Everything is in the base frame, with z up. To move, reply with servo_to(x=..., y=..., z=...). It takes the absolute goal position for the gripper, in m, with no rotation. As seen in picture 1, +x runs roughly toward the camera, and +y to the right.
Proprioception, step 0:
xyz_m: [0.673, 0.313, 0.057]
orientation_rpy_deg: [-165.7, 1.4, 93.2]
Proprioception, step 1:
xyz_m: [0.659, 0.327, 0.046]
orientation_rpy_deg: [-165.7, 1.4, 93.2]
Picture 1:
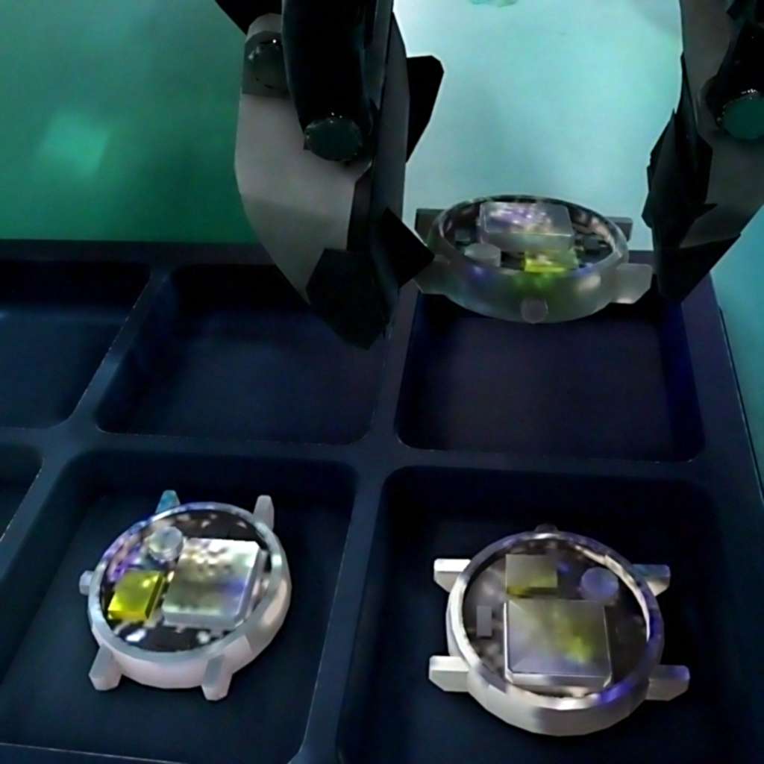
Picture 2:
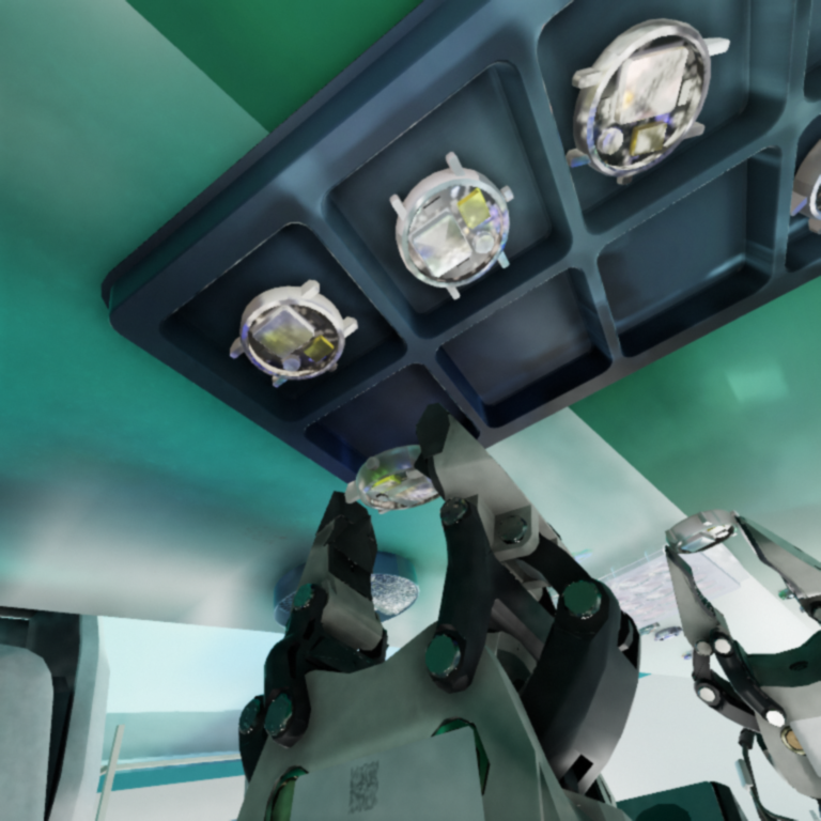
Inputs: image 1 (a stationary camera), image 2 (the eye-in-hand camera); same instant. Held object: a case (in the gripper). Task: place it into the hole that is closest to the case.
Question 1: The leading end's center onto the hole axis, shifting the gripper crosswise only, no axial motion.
servo_to(x=0.645, y=0.333, z=0.046)
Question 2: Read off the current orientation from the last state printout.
[-165.7, 1.4, 93.2]
